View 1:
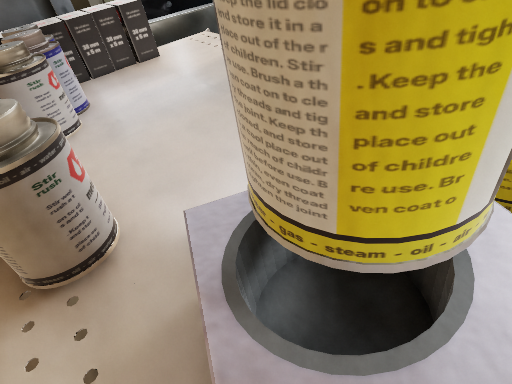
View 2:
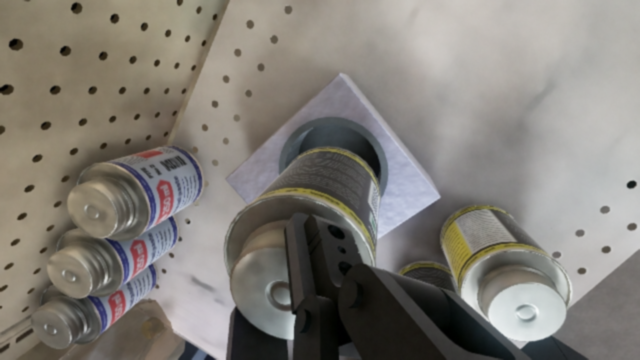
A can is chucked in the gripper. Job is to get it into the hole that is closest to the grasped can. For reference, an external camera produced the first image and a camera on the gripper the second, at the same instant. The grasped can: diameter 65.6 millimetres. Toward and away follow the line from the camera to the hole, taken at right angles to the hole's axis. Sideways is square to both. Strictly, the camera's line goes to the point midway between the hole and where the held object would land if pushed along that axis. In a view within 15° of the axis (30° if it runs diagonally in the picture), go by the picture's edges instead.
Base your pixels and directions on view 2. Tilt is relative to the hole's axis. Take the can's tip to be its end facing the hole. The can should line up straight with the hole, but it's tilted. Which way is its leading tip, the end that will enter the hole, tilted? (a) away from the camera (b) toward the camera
b

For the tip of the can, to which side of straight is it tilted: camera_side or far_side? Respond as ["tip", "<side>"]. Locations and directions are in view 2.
["tip", "camera_side"]

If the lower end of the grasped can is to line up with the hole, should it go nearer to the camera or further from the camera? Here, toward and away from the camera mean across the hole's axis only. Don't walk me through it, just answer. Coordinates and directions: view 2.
nearer

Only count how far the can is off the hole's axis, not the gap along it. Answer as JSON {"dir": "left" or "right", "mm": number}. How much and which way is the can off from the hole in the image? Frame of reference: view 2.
{"dir": "right", "mm": 6}

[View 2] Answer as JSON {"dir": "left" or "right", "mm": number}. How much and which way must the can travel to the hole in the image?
{"dir": "left", "mm": 6}
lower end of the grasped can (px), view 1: (359, 179)
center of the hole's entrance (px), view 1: (336, 251)
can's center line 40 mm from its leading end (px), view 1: (371, 35)
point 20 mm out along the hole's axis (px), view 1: (334, 209)
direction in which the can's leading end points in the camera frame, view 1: [0.13, 0.75, 0.64]
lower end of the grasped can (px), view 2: (329, 195)
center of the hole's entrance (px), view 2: (331, 173)
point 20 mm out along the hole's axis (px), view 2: (327, 180)
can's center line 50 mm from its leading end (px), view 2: (312, 232)
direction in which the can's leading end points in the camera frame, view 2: [0.21, -0.33, 0.92]
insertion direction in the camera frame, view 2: [0.19, -0.28, 0.94]
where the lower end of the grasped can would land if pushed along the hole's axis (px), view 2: (336, 182)
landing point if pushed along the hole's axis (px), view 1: (358, 248)
